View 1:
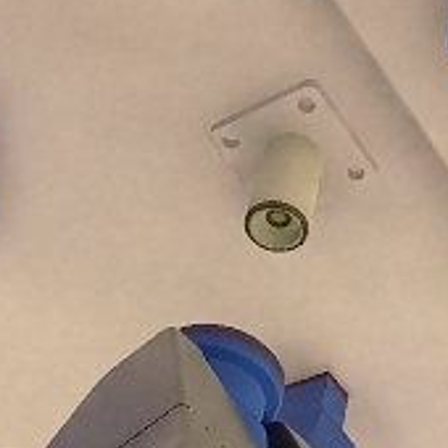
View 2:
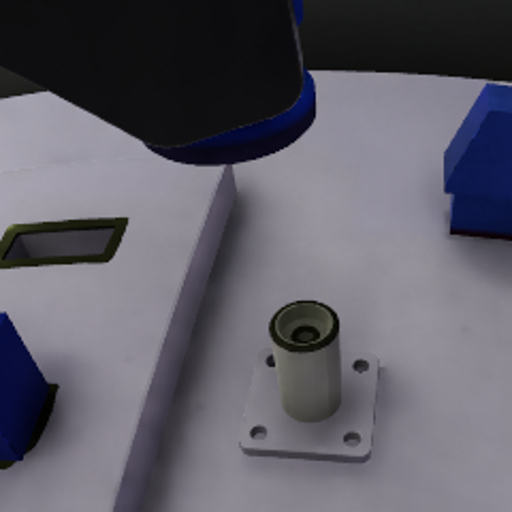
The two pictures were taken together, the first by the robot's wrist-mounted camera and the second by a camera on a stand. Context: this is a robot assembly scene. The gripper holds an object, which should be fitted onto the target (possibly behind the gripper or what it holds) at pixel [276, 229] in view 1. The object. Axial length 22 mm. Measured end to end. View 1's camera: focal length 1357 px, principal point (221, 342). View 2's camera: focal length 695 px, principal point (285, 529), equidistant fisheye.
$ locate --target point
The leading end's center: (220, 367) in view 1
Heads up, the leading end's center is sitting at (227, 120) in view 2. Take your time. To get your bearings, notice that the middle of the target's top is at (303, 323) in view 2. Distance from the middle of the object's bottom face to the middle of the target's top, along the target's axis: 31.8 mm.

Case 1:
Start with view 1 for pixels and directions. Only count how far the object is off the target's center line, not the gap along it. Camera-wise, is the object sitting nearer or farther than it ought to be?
nearer
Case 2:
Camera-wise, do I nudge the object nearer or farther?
farther
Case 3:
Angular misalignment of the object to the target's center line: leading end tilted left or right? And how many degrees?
Right, 0.8°
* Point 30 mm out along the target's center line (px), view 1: (235, 401)
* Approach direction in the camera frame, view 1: [0.18, -0.71, 0.69]
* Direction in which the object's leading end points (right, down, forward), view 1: [0.19, -0.70, 0.68]
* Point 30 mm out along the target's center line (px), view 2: (280, 100)
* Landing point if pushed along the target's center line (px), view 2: (269, 364)
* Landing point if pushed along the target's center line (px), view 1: (266, 183)
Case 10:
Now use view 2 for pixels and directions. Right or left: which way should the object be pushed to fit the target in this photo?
It should be pushed to the right.
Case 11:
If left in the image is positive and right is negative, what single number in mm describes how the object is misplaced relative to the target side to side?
+4.6 mm
